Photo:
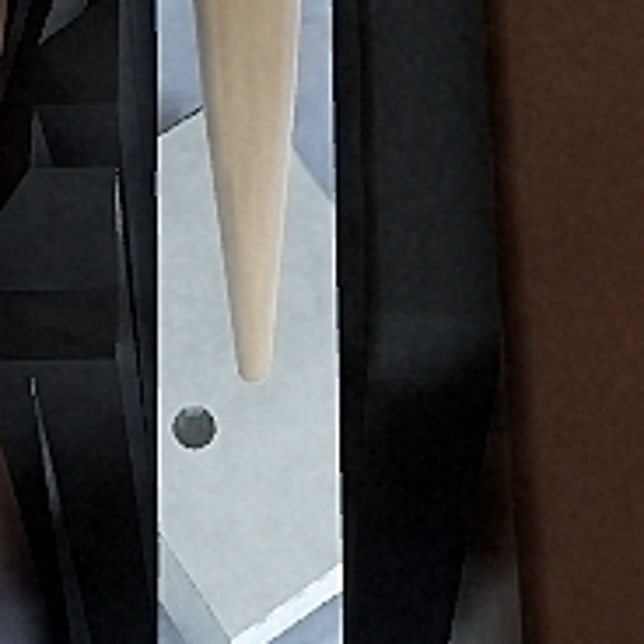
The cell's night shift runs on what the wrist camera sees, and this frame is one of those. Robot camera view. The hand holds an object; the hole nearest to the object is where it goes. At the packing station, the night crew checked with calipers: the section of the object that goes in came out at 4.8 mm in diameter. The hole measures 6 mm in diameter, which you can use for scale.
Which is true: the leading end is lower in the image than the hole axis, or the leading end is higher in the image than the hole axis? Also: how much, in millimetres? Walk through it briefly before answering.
Leading end at [254, 368], hole at [194, 427]
Gap along the axis ≈ 18.0 mm
Pushed straight in, it lands at [241, 403]
Its miss has a component of 25.4 px toward the top of the picture
Scale that way ≈ 7.24 px/mm
Offset = 25.4 / 7.24 = 3.5 mm
Final answer: 3.5 mm higher
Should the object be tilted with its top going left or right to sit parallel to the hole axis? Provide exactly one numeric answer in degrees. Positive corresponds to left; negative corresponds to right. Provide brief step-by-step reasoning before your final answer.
Leading end at [254, 368]
50 mm back along its center line: [252, 297]
If it were straight, that would be at [297, 250]
The difference has a component of 44.6 px left
At about 8.98 px/mm, that's 44.6 / 8.98 = 5.0 mm
Its top leans asin(5.0 / 50) = 6° that way, so its leading end points right
Final answer: -6
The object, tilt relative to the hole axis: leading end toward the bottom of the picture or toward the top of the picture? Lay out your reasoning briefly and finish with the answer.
Leading end at [254, 368]
50 mm back along its center line: [252, 297]
If it were straight, that would be at [297, 250]
The difference has a component of 46.3 px toward the bottom of the picture
At about 8.73 px/mm, that's 46.3 / 8.73 = 5.3 mm
Its top leans asin(5.3 / 50) = 6° that way, so its leading end points toward the top of the picture
Final answer: Up
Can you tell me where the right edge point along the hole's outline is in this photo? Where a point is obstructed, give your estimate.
[216, 428]
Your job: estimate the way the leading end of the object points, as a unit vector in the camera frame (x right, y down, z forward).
[0.03, 0.35, 0.94]
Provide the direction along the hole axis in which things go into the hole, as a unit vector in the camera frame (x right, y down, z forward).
[-0.07, 0.44, 0.89]
